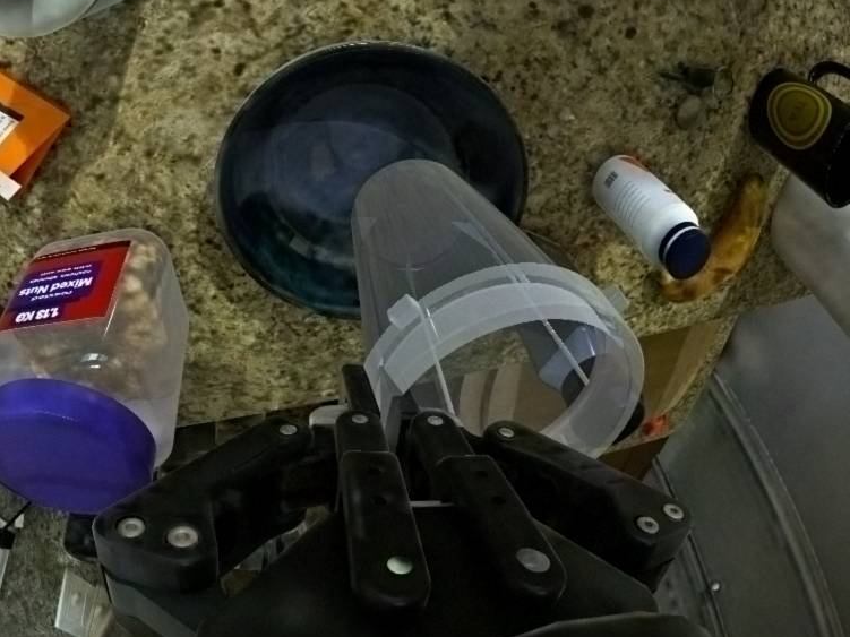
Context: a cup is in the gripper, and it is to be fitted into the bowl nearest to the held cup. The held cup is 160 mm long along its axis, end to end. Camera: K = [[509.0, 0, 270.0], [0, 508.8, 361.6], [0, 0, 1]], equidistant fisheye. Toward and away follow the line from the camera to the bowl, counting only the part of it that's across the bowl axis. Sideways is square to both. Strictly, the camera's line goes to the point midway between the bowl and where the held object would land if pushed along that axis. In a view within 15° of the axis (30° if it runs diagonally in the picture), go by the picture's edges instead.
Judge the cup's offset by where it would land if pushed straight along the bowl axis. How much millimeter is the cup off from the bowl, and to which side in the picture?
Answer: 13.5 mm to the right

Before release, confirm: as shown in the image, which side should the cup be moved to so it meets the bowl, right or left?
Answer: Left

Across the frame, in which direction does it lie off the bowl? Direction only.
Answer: right

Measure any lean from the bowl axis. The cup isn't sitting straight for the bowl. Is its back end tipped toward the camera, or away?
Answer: Toward

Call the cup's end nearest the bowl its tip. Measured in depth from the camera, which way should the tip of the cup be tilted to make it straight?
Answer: Toward the camera

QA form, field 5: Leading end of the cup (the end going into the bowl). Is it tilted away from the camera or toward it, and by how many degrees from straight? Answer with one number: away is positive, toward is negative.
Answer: 5°

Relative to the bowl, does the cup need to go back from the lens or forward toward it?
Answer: Forward toward the lens, 15.9 mm.

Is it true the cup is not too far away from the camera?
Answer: No
